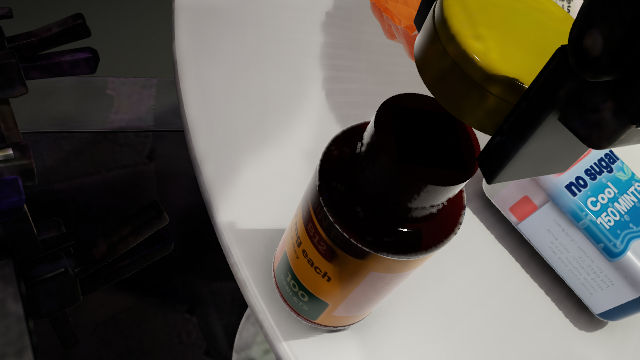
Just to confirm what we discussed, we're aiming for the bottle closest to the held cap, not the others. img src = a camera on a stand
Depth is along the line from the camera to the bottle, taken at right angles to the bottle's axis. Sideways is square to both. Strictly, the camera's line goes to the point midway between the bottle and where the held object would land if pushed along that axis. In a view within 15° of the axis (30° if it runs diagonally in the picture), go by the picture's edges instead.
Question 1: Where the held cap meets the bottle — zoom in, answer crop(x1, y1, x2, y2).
crop(350, 0, 620, 270)
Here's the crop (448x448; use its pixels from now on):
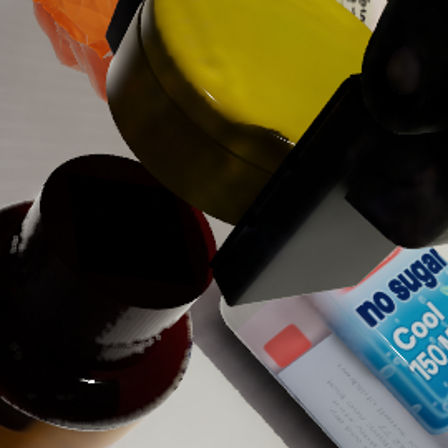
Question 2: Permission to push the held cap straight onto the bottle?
Not yet. Shift the held cap 2.8 mm left and 3.3 mm towards the camera. Then push it straight on.
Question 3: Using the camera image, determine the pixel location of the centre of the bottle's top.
[130, 227]
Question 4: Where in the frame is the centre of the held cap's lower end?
[229, 125]
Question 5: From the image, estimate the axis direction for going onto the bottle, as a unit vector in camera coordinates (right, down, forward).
[-0.27, 0.53, 0.81]
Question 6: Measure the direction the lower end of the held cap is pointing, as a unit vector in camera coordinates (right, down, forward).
[-0.29, 0.53, 0.80]
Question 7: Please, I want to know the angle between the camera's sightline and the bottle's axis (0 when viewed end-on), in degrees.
47
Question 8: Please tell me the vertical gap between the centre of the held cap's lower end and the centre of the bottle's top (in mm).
24.7
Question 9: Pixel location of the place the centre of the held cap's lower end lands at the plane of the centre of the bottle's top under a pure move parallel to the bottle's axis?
[151, 226]
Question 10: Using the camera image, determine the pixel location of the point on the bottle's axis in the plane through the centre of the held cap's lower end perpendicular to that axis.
[205, 125]
